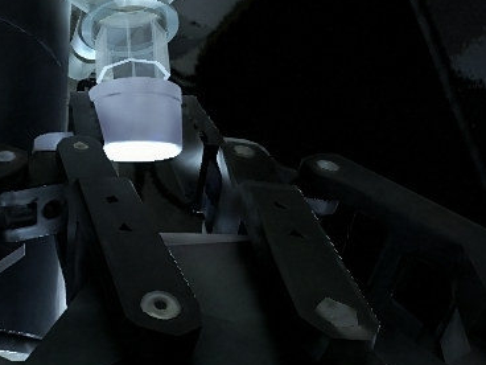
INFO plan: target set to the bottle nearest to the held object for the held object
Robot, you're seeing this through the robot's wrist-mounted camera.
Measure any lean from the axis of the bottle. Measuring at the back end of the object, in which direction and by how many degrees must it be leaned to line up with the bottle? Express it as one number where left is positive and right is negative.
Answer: -2°

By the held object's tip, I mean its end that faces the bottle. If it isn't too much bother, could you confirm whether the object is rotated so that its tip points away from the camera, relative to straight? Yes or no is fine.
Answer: No

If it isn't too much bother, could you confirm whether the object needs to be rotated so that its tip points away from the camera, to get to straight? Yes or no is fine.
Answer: Yes

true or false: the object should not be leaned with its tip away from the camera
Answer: false
